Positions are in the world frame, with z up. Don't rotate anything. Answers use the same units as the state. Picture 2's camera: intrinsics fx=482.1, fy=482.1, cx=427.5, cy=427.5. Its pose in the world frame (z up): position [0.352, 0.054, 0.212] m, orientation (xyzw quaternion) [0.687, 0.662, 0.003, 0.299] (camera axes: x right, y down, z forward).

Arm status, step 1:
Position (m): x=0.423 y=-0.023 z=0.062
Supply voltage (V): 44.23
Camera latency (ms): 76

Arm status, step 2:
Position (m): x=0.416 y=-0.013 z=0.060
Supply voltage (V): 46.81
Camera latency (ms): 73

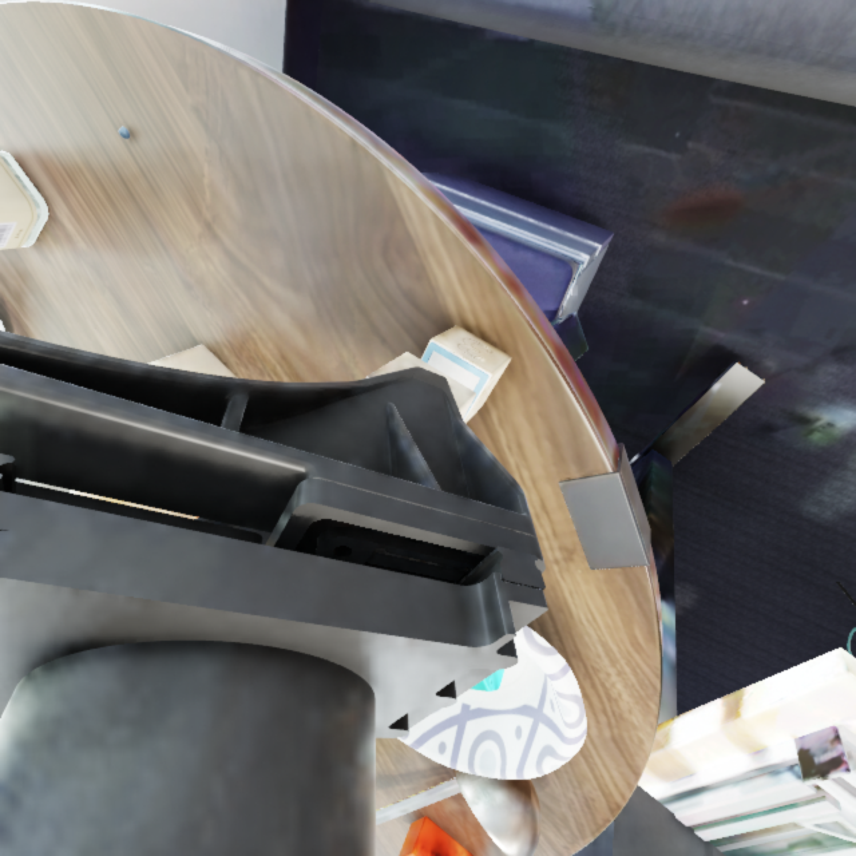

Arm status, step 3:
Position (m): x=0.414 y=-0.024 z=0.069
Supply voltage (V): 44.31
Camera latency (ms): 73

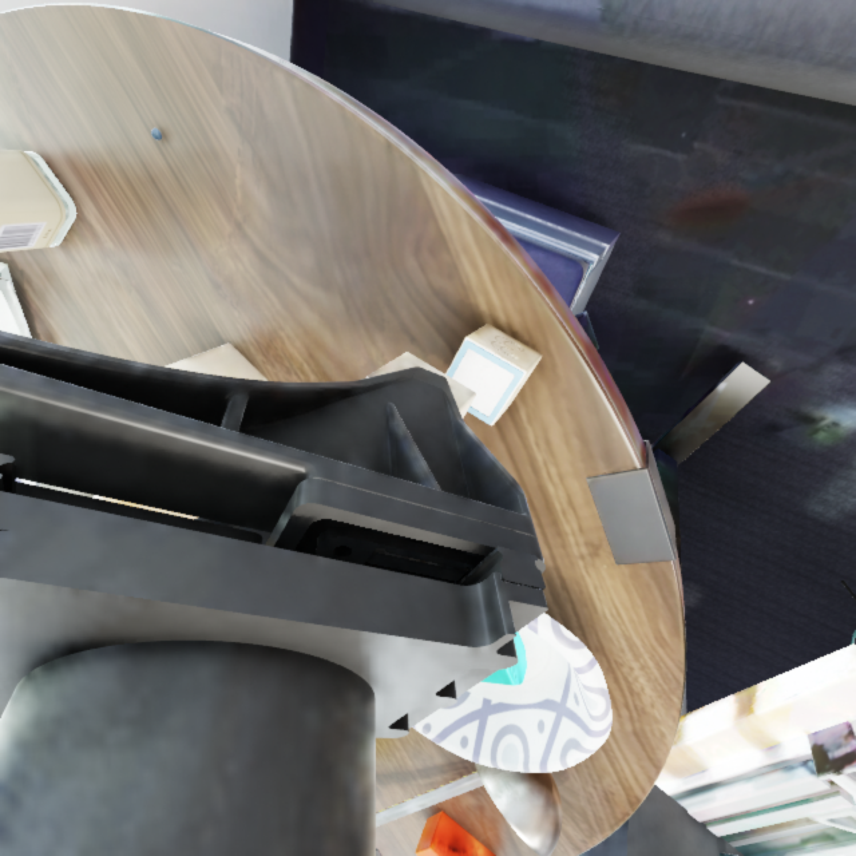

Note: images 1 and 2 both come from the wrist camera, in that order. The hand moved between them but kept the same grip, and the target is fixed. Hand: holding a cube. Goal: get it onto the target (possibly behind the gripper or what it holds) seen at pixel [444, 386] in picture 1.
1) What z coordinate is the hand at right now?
0.069 m
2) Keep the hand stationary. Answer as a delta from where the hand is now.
x=0.000 y=0.000 z=0.000
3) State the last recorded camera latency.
73 ms
